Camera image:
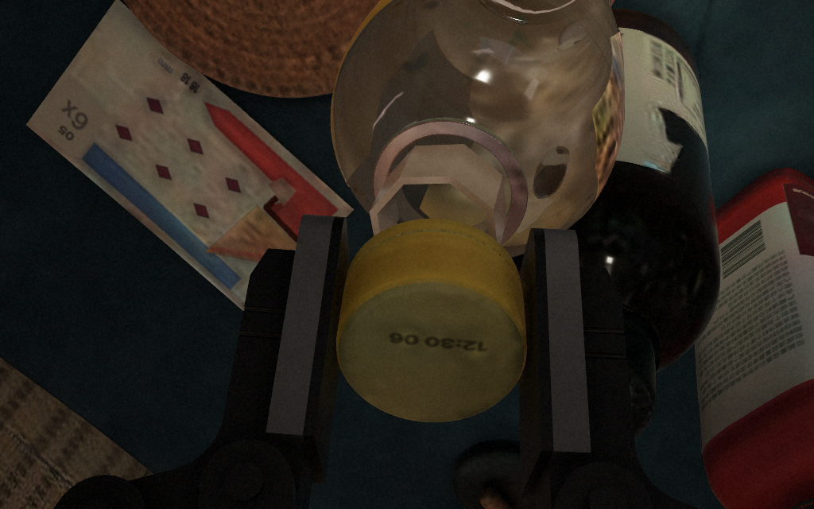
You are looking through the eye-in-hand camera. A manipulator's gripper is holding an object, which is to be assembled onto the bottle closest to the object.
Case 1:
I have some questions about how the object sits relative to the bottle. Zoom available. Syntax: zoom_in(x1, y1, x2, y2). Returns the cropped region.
zoom_in(340, 120, 610, 390)
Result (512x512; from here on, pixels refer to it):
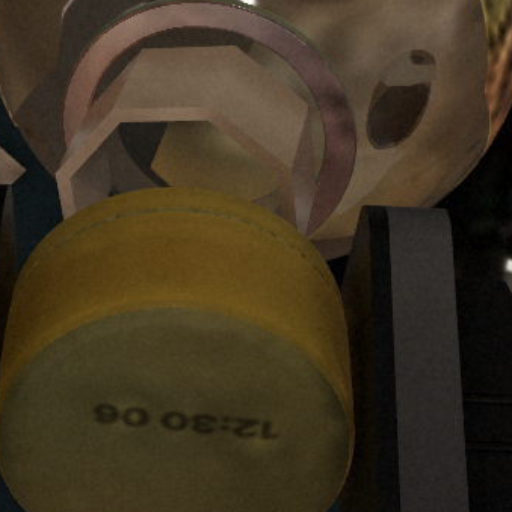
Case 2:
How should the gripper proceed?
Tilt the object's back end 9.6° left, pivoting on its leading end. Move the object 3 mm left and 1 mm towards the camera. Then slide it straight on.
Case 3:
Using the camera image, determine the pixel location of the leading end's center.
[176, 324]
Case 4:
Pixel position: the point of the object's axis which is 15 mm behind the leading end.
[172, 434]
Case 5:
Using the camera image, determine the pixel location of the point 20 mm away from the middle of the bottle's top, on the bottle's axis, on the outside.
[134, 333]
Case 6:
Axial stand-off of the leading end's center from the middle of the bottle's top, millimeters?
15 mm
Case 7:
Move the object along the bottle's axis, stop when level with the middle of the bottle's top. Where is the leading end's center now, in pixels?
[206, 234]
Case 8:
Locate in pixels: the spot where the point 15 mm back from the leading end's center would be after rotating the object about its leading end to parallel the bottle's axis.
[142, 428]
